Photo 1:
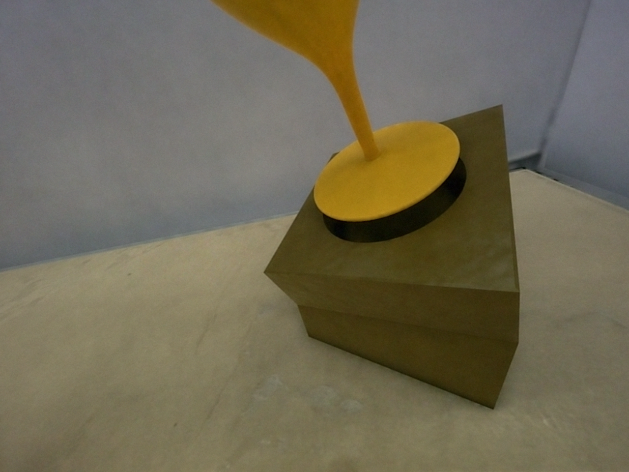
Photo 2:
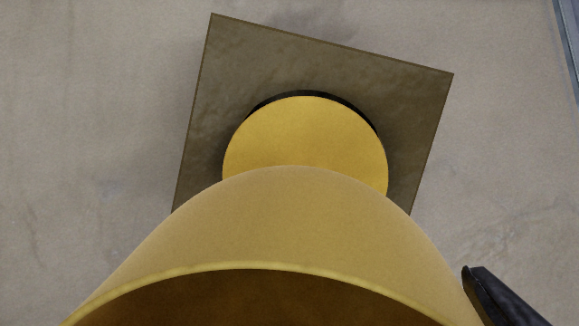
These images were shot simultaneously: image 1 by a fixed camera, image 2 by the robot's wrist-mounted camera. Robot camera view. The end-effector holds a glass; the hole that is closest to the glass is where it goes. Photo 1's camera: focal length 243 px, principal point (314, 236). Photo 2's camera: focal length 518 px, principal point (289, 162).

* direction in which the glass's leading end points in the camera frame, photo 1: [0.47, 0.62, 0.63]
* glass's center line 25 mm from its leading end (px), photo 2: (303, 195)
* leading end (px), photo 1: (377, 169)
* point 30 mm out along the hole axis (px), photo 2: (301, 187)
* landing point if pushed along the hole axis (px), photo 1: (385, 188)
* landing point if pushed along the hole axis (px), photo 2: (305, 171)
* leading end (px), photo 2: (304, 177)
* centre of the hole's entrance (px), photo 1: (384, 189)
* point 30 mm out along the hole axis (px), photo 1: (366, 142)
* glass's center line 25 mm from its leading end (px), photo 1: (361, 127)
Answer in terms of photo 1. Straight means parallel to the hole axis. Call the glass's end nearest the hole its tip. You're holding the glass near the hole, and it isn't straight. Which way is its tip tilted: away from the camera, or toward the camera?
away
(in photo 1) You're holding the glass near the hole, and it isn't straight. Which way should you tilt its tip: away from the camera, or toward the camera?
toward
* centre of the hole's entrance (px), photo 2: (304, 171)
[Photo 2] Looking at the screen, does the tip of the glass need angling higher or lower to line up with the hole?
Lower
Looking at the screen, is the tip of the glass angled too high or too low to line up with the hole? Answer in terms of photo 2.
Too high
